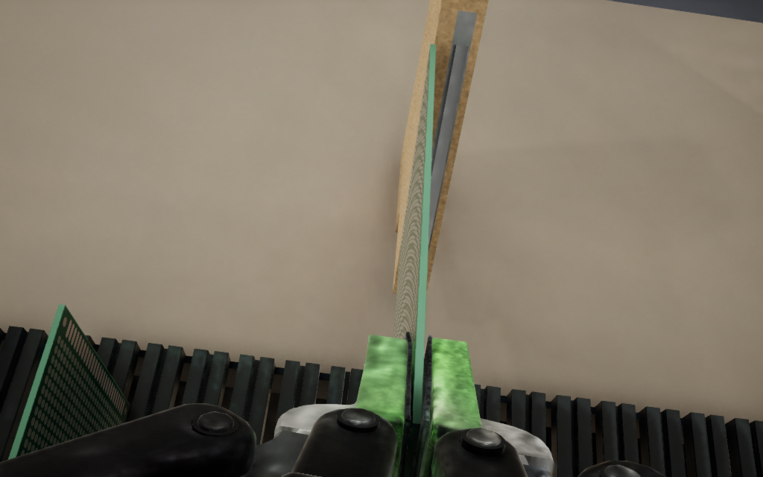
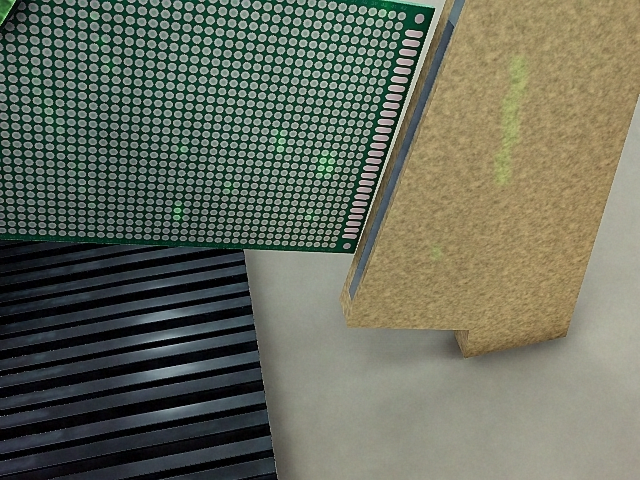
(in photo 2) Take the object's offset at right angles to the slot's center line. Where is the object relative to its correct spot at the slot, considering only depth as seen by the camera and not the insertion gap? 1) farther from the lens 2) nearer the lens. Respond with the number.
1
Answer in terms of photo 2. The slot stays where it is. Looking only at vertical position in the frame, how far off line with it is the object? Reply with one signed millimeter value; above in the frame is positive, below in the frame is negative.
+5.3 mm
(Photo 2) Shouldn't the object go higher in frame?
No
